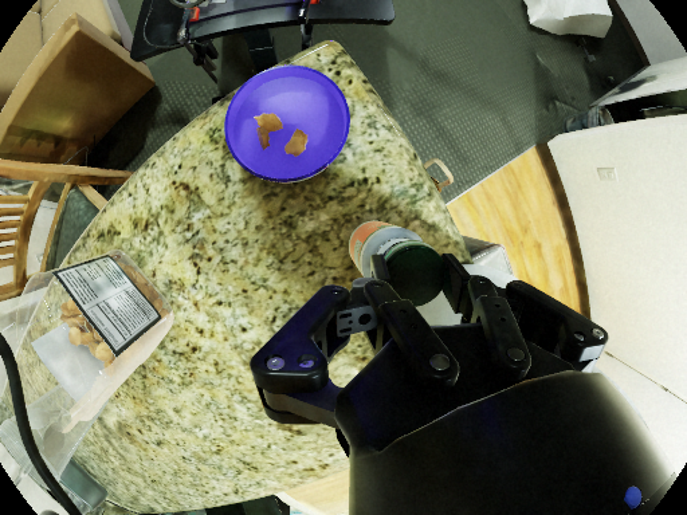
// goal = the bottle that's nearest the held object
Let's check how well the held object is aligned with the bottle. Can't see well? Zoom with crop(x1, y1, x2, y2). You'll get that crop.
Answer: crop(320, 210, 460, 350)
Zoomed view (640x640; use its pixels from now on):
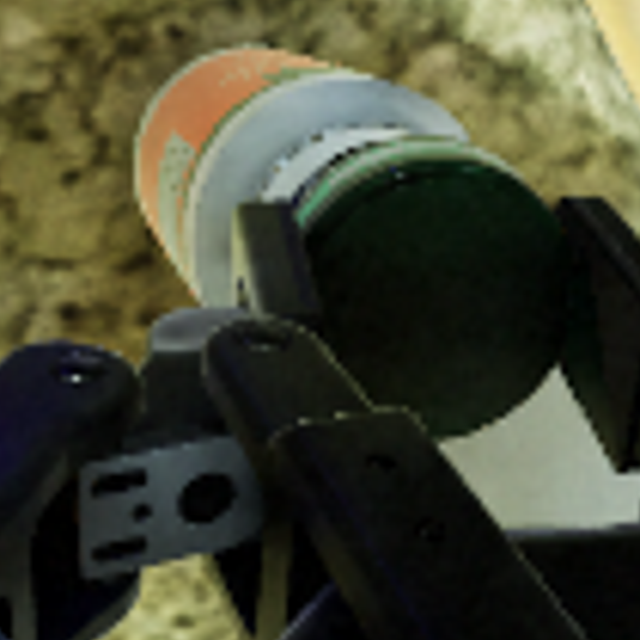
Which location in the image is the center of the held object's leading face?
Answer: (415,273)
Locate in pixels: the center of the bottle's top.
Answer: (393,271)
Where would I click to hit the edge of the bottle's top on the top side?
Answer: (399,137)
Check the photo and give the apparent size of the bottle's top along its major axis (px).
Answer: 266
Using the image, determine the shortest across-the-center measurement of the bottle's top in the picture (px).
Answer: 241
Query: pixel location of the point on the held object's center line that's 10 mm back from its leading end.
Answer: (429,301)
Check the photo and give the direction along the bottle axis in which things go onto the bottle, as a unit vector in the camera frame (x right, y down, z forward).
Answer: [-0.10, -0.19, 0.98]
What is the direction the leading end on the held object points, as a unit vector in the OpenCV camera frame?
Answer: [0.04, -0.31, 0.95]
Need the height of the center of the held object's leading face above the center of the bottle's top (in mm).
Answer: 4.5
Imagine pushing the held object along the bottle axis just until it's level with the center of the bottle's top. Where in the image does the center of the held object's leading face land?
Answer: (405,266)
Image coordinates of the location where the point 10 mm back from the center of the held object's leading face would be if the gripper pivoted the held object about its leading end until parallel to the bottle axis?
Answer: (440,291)
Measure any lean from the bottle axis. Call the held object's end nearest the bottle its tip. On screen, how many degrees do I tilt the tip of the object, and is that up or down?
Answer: 7°, down
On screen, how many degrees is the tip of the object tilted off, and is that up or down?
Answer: 7°, up
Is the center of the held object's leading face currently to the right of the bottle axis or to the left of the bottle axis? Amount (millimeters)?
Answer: 1.7 mm right
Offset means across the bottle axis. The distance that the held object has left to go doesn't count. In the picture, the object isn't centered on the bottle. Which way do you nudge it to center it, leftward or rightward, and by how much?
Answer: Leftward, 1.7 mm
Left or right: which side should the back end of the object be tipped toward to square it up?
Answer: Right
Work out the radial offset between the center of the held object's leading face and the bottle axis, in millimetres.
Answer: 1.8
